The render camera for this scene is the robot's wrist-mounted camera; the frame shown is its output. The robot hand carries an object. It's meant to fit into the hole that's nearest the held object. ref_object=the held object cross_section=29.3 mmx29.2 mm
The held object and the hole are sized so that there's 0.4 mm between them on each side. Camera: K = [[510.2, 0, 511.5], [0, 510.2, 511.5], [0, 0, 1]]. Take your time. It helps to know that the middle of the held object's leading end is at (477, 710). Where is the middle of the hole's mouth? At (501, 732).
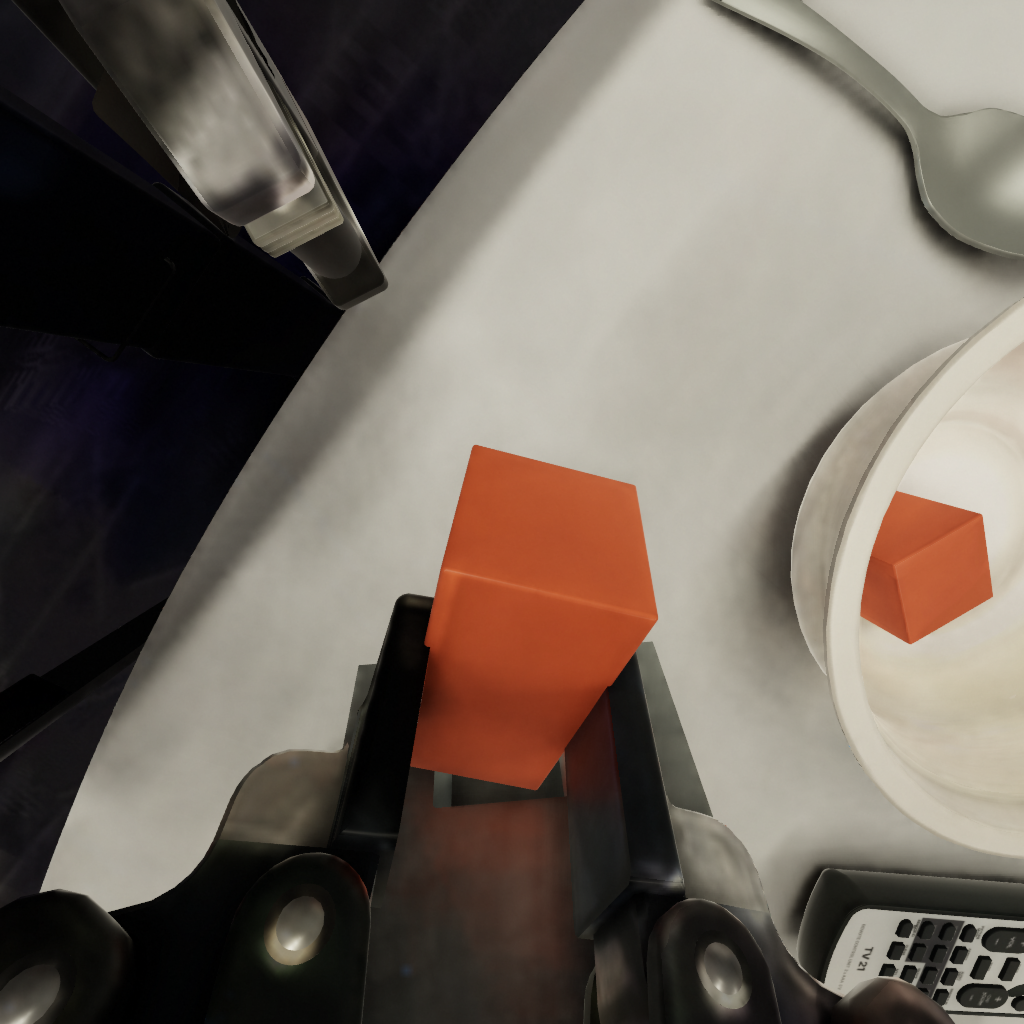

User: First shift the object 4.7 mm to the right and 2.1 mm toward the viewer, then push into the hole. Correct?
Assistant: Not yet. Tilt the object's rear end 15.4° to the left and 5.0° away from the viewer, pivoting on its leading end. Turn it 8.6° anticlockwise, as seen from its rear end. Then make that move, and slide it straight in.
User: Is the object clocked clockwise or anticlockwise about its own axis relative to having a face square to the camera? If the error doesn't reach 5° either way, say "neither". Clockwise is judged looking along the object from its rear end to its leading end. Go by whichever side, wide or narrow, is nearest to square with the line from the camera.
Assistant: Anticlockwise
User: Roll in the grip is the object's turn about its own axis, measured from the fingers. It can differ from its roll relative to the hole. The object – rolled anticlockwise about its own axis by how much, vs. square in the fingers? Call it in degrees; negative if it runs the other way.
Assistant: -2.6
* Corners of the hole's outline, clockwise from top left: (438, 679), (557, 670), (577, 795), (432, 808)
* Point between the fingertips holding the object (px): (506, 645)
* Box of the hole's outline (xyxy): [432, 670, 577, 808]
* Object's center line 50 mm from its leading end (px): (538, 561)
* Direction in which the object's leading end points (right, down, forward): [-0.24, 0.73, 0.64]
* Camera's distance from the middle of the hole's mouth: 12.8 cm
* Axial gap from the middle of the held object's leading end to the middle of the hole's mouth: 7.0 mm
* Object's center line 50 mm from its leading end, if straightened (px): (453, 546)
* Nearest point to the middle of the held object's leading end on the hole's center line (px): (499, 715)
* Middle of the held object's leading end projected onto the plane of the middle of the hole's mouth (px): (480, 726)
